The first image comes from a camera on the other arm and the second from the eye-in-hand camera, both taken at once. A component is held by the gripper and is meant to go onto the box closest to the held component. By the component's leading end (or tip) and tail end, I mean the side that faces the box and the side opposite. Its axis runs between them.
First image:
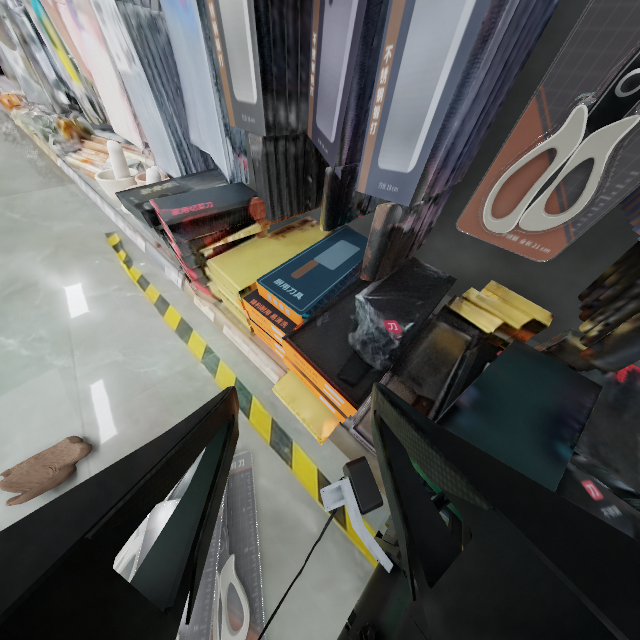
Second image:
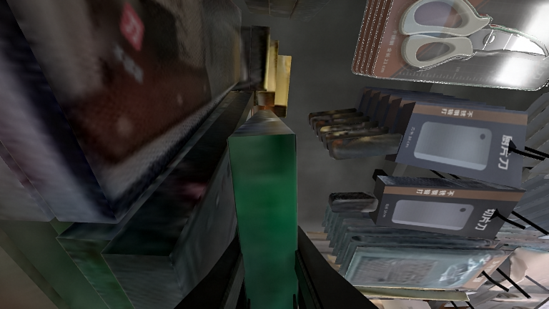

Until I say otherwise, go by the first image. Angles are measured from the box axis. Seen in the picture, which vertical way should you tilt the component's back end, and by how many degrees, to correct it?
Down, 7°
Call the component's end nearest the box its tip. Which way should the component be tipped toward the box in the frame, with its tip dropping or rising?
rising
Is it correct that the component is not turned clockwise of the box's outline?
No
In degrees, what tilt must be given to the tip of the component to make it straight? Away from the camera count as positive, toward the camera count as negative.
-2°
